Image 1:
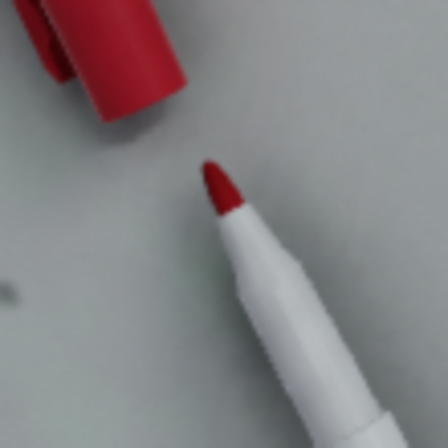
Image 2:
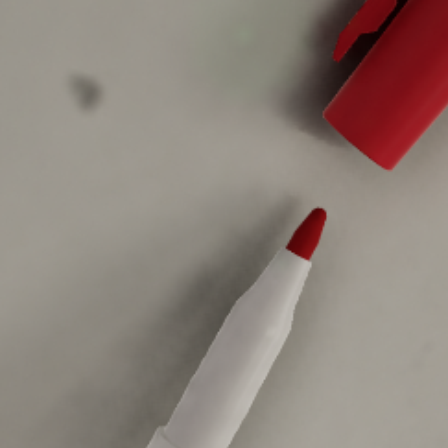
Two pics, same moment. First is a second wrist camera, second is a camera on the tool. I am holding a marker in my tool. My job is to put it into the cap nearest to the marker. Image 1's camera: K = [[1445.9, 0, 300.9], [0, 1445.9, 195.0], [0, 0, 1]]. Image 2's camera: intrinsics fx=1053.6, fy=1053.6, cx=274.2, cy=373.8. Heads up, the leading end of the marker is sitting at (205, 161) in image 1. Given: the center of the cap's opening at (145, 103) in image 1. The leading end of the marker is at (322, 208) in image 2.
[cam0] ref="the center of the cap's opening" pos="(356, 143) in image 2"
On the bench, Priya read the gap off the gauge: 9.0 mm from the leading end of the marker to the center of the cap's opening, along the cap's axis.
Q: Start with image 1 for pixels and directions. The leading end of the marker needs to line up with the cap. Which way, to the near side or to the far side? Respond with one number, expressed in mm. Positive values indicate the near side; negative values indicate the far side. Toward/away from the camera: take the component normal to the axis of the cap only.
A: +1
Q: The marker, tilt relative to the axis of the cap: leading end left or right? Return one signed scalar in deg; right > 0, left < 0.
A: -3
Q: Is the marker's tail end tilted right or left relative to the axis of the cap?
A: Right
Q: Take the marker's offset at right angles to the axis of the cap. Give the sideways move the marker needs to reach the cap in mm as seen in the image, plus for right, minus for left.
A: -3 mm
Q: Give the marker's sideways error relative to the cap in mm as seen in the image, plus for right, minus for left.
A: +3 mm
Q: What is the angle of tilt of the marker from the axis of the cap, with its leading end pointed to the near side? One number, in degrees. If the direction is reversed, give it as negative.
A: -13
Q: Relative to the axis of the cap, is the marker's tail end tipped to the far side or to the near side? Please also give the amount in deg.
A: 13 degrees to the near side
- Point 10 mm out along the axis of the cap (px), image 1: (182, 182)
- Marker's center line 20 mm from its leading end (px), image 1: (287, 313)
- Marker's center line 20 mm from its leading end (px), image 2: (247, 345)
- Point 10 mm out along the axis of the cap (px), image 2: (303, 207)
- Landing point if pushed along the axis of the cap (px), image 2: (369, 151)
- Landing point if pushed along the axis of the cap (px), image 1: (172, 90)
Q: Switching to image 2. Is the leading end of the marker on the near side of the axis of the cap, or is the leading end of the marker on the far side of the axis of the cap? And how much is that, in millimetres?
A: 3 mm to the far side
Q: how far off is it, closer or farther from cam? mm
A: farther, 3 mm
